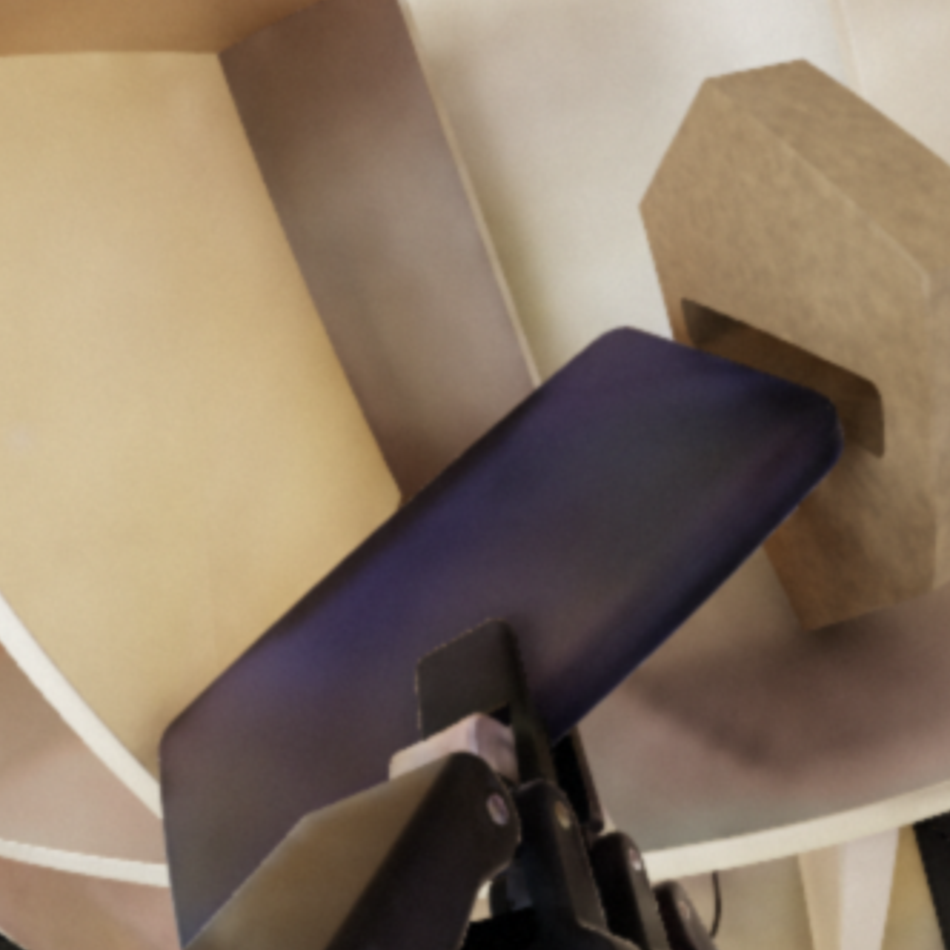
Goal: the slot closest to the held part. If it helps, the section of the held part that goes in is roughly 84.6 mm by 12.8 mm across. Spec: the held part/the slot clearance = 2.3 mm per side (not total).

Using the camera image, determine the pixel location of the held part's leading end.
(721, 366)

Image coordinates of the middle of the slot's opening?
(764, 359)

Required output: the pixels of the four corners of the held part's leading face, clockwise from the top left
(623, 318), (836, 392), (849, 433), (640, 349)

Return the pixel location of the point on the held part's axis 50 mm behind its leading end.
(568, 507)

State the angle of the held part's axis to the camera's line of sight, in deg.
66 degrees

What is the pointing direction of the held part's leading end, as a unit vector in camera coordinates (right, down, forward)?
[0.73, -0.66, 0.17]

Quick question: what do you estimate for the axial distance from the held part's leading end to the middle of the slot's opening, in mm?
11.3 mm

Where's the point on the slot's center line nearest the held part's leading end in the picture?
(725, 376)

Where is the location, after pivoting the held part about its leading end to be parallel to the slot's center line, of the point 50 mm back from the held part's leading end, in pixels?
(528, 447)

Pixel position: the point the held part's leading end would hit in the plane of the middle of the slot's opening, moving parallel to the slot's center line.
(760, 350)

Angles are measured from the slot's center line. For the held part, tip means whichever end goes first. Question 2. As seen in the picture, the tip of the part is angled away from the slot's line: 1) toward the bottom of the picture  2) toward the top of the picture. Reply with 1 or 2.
2

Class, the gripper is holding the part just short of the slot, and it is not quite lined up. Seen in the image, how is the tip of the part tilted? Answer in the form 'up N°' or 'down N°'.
up 18°

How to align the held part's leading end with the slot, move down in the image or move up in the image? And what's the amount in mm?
Down, 2.6 mm

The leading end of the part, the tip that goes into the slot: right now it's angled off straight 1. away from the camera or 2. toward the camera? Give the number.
1

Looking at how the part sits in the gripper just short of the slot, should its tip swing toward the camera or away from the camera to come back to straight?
Its tip should swing 3° toward the camera.

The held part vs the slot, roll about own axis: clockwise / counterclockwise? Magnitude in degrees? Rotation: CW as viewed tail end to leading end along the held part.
Clockwise, 4 degrees

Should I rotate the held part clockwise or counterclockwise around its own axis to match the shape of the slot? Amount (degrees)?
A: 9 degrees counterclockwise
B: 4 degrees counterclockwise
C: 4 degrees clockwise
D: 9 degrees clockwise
B
